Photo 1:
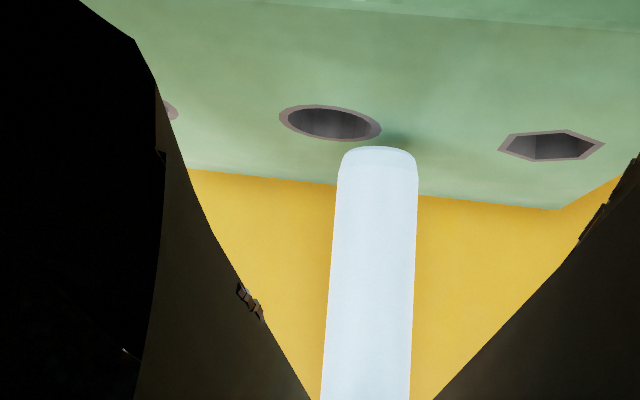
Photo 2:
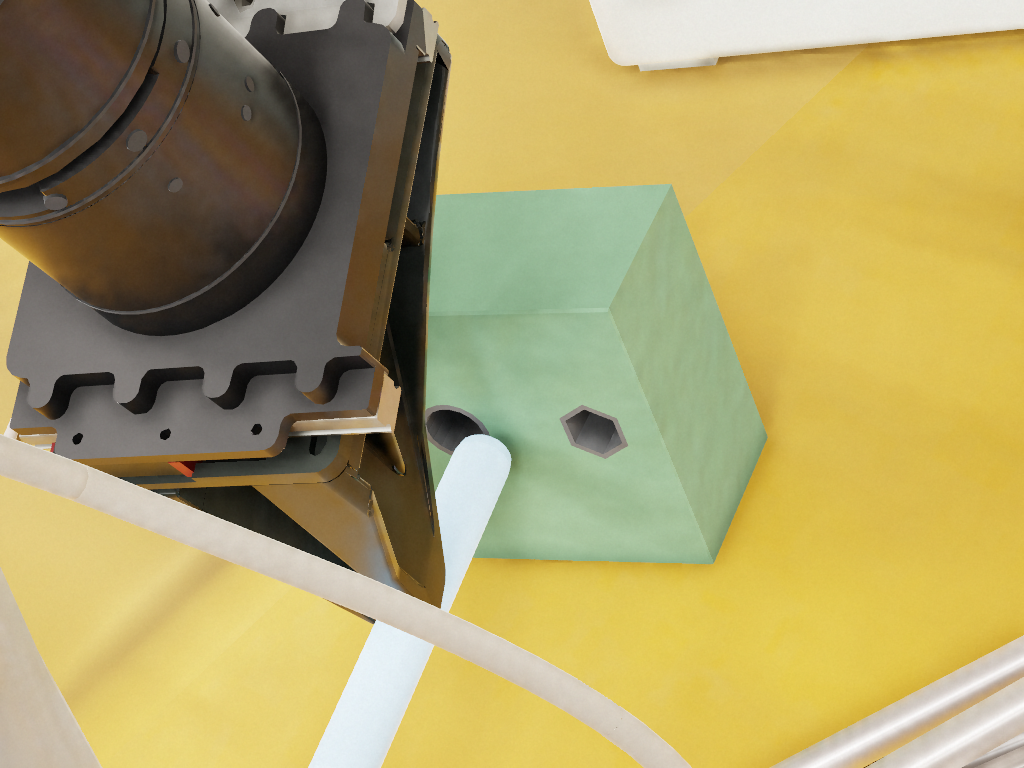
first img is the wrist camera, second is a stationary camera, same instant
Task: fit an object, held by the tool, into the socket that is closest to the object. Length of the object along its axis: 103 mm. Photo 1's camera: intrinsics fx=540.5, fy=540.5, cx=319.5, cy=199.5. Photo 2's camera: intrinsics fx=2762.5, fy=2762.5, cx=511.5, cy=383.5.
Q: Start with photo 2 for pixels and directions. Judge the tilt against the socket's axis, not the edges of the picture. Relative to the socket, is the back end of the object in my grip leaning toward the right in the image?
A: Yes
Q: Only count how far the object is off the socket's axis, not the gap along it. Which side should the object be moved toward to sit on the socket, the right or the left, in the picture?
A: left
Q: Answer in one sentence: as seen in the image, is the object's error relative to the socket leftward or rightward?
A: Its error is rightward.
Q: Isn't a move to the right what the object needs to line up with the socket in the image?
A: No
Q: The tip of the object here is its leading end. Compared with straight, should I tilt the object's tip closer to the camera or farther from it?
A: Closer to the camera.
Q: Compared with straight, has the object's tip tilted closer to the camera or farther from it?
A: Farther from the camera.
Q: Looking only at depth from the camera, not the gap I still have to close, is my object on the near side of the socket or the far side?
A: It's on the near side.
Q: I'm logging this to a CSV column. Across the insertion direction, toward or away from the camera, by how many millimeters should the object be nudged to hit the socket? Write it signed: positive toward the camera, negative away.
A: -3.7
